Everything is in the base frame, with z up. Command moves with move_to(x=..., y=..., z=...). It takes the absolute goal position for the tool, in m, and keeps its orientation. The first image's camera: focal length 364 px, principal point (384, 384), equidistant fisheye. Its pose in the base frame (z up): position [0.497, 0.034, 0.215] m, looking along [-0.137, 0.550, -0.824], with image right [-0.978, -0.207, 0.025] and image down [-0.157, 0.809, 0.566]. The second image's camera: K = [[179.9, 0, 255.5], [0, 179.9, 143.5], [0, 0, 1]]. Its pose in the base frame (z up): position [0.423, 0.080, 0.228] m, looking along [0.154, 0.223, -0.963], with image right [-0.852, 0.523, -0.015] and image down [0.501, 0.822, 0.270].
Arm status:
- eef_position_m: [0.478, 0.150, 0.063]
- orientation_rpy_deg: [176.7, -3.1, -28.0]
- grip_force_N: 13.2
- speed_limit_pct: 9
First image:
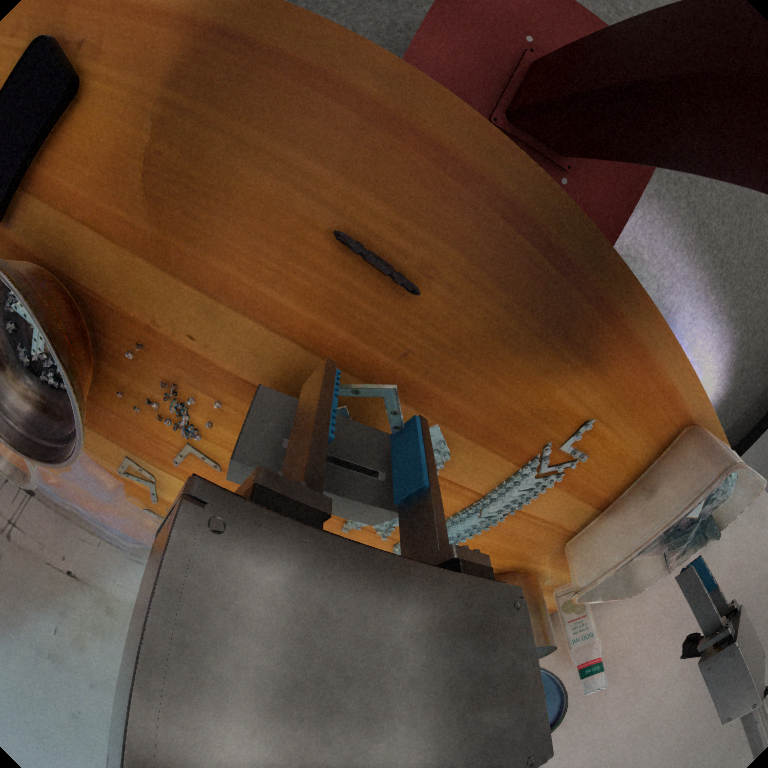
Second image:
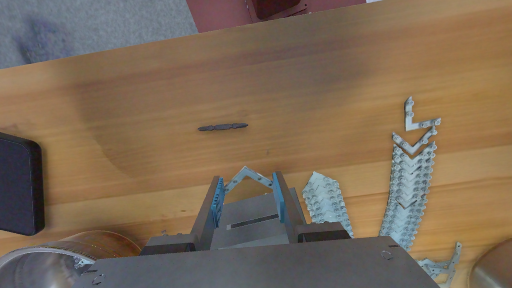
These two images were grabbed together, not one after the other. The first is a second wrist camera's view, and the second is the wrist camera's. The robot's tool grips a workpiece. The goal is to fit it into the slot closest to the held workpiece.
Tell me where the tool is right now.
[0.478, 0.150, 0.063]

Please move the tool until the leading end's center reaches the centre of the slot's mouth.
move_to(x=0.485, y=0.175, z=0.075)
